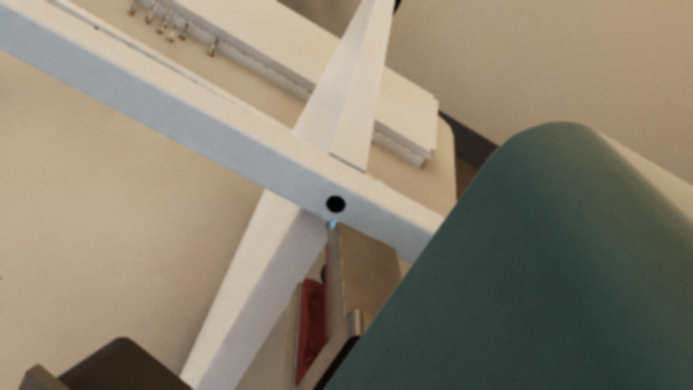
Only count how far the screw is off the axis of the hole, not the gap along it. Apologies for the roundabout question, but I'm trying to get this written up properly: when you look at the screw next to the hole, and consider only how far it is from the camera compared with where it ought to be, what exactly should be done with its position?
Move it farther from the camera
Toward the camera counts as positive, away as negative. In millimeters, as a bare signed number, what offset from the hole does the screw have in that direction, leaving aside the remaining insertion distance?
2.9
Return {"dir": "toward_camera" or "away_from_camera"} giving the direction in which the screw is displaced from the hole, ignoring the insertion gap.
{"dir": "toward_camera"}
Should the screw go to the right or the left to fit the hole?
It should go to the left.
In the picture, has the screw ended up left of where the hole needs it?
No
